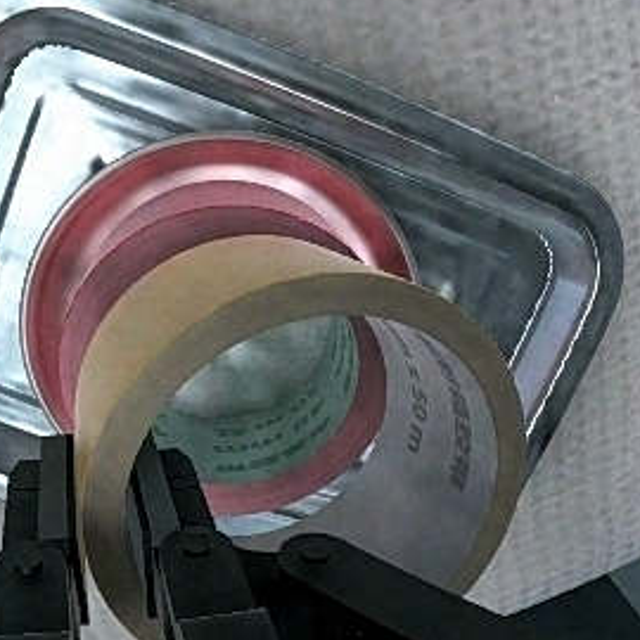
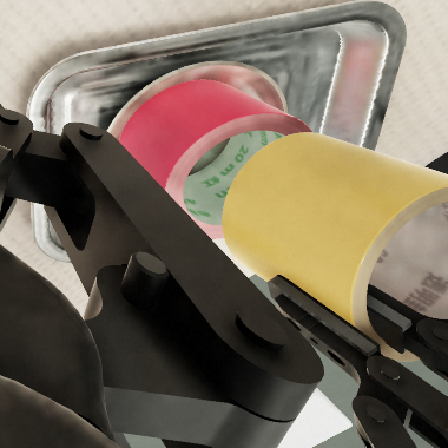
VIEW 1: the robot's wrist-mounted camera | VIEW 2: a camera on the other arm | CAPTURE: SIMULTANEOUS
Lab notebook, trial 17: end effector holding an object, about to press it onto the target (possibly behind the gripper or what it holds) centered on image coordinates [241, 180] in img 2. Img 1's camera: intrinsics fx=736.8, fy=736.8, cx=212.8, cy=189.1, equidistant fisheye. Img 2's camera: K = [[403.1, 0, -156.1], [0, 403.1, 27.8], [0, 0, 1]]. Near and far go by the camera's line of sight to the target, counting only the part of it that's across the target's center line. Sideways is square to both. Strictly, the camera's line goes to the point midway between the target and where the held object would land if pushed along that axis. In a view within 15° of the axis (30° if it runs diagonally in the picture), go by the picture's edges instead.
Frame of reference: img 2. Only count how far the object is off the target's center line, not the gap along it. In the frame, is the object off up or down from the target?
up

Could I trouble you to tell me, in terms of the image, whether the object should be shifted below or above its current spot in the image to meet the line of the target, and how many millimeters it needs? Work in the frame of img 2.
Below, 4.5 mm

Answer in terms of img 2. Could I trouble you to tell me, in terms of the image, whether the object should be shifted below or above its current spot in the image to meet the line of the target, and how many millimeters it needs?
Below, 4.5 mm

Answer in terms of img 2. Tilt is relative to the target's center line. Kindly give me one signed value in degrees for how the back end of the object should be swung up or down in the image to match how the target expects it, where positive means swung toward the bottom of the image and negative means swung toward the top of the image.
+11°

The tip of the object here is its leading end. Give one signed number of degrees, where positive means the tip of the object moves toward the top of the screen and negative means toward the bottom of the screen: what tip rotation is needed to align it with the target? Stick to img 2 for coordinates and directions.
11
